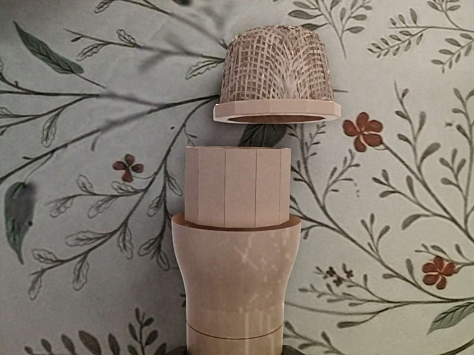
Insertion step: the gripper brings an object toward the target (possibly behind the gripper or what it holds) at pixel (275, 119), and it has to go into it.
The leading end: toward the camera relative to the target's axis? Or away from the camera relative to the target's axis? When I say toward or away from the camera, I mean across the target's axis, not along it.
toward
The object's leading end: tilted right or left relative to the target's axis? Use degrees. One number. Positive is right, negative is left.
+1.3
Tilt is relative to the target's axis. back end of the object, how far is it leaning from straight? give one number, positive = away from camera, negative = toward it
+2.0°
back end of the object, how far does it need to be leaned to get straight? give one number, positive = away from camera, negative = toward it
-2.0°
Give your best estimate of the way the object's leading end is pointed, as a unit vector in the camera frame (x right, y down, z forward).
[0.02, -1.00, -0.09]
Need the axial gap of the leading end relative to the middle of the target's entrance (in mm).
11.7 mm
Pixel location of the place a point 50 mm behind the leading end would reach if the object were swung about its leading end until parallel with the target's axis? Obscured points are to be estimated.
[238, 288]
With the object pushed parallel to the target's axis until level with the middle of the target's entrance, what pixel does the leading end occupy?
[237, 113]
